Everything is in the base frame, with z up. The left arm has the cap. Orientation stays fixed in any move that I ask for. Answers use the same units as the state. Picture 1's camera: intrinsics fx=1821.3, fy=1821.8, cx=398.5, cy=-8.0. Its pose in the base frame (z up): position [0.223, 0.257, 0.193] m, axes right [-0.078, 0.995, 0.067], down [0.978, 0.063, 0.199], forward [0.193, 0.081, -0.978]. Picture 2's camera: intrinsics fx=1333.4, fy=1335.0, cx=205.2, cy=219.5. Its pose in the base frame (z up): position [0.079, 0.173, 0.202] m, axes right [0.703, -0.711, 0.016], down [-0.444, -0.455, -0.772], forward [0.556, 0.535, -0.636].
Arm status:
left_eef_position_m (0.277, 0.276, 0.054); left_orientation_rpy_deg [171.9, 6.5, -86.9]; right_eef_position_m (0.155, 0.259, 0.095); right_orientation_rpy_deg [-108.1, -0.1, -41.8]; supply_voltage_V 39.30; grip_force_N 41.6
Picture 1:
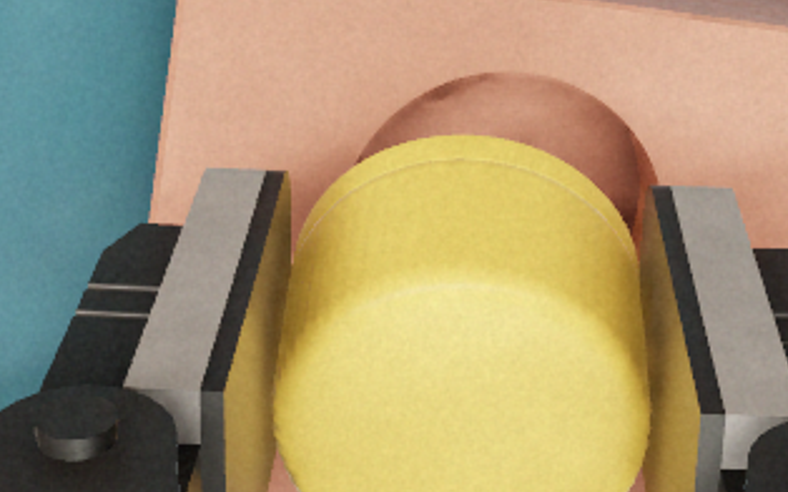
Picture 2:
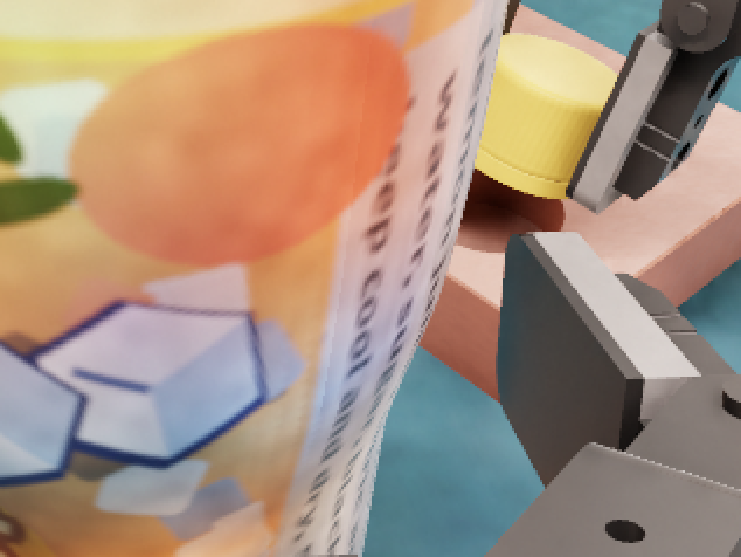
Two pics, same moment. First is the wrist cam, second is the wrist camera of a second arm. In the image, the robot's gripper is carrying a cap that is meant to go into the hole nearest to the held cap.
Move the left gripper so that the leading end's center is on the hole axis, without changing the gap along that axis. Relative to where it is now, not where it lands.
(0.000, 0.005, 0.000)

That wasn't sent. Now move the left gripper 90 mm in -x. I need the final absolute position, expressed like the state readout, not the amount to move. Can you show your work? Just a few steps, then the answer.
Now at (0.277, 0.276, 0.054)
Move by (-0.090, 0.000, 0.000)
x: 0.277 - 0.090 = 0.187
y: 0.276 + 0.000 = 0.276
z: 0.054 + 0.000 = 0.054
Final answer: (0.187, 0.276, 0.054)
